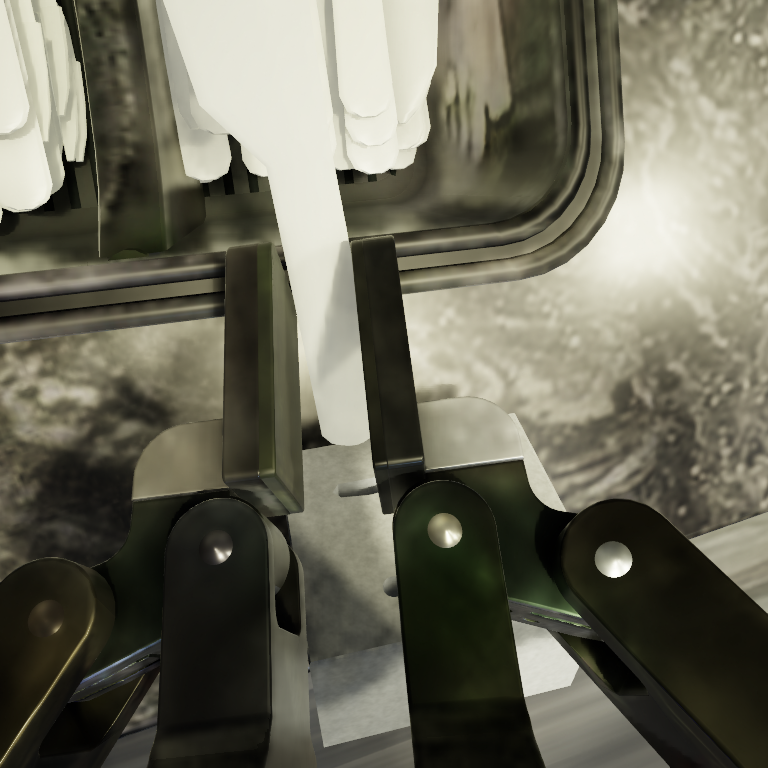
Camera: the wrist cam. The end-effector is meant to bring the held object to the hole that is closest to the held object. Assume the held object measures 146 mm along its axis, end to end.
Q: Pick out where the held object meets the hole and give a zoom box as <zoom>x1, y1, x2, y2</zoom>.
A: <zoom>260, 180, 650, 570</zoom>
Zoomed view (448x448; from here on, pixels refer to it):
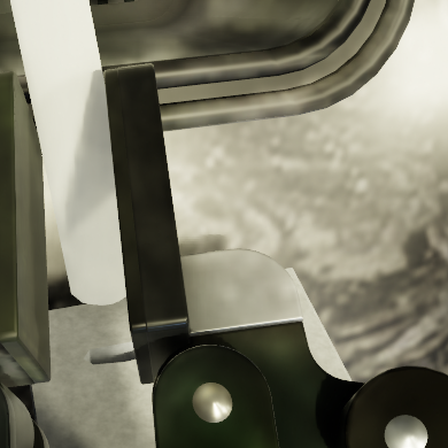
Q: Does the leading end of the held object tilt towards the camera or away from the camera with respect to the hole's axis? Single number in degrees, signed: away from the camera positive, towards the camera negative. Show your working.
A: Leading end at (111, 300)
50 mm back along its center line: (61, 97)
If it were straight, that would be at (100, 64)
The difference has a component of 27.1 px towards the camera
At about 3.91 px/mm, that's 27.1 / 3.91 = 6.9 mm
Its tail end leans asin(6.9 / 50) = 8° that way, so its leading end points away from the camera
Answer: +8
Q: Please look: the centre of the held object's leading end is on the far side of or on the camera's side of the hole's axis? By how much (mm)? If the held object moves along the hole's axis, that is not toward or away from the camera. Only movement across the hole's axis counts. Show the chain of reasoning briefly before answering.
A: Leading end at (111, 300), hole at (122, 352)
Gap along the axis ≈ 19.0 mm
Pushed straight in, it lands at (113, 363)
Its miss has a component of 10.3 px towards the camera
Scale that way ≈ 3.93 px/mm
Offset = 10.3 / 3.93 = 2.6 mm
Answer: 2.6 mm to the camera's side
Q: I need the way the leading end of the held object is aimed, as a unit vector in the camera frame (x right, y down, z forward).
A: [0.10, 0.62, 0.78]
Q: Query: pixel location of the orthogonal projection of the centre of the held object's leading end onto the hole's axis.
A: (120, 290)
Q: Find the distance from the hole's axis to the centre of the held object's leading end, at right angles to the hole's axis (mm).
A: 3.2
